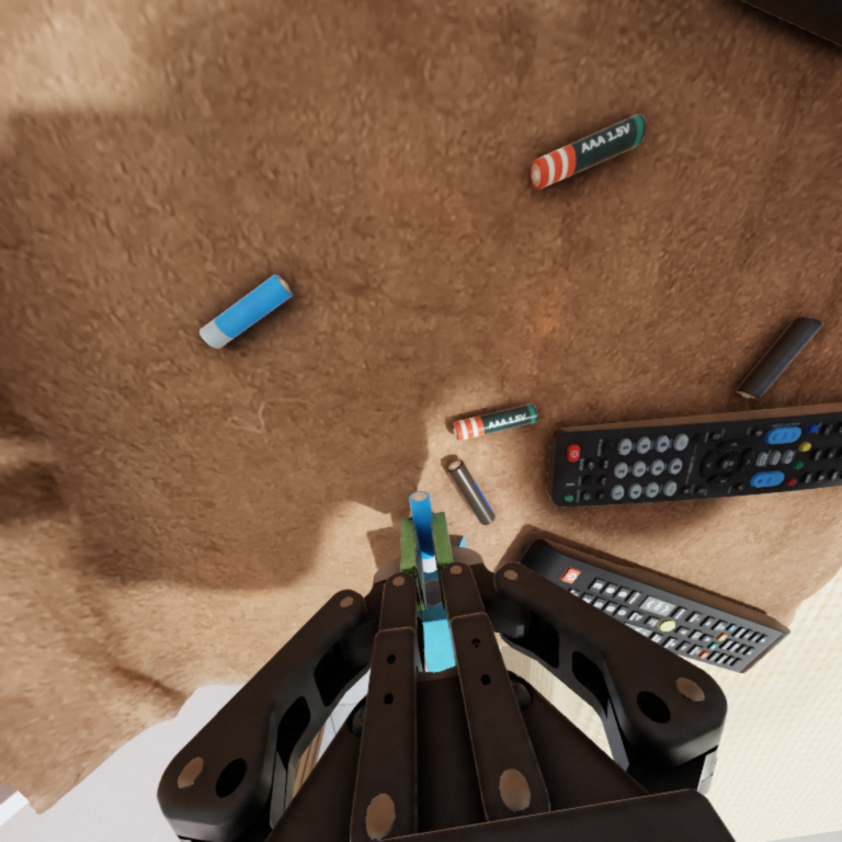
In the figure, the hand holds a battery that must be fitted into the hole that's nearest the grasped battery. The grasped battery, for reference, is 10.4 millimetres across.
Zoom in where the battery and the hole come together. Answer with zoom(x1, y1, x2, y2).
zoom(370, 480, 520, 630)
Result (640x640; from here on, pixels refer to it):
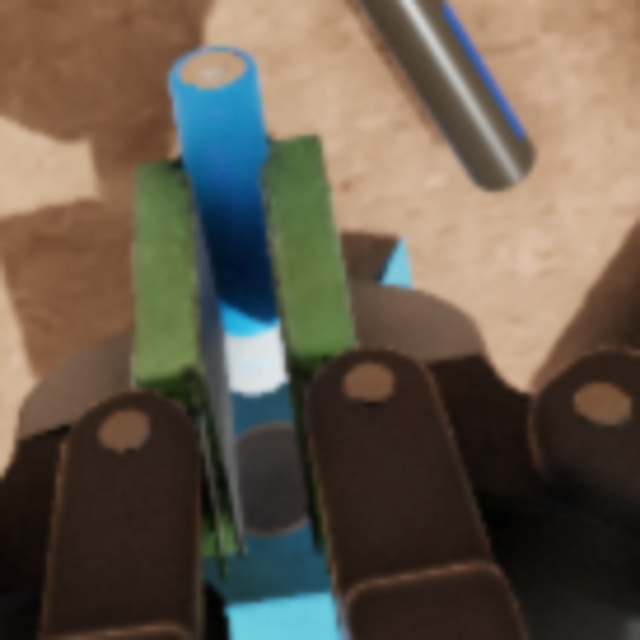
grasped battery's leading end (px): (256, 363)
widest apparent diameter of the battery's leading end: 82 px
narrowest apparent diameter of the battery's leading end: 63 px
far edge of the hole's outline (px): (261, 429)
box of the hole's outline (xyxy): [215, 427, 328, 531]
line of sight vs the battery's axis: 46°
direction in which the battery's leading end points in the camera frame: [0.13, 0.94, 0.30]
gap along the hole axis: 9.3 mm
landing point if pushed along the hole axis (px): (269, 418)

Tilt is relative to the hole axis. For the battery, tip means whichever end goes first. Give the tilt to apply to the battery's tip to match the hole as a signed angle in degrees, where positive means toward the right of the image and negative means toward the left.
+4°

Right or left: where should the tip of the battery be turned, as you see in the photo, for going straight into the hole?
right

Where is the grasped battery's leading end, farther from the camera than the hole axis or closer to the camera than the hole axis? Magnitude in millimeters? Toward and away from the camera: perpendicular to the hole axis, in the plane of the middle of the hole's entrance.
farther, 8.5 mm

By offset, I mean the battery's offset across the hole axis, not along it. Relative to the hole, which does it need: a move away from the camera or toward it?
toward
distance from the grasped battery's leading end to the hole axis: 8.6 mm
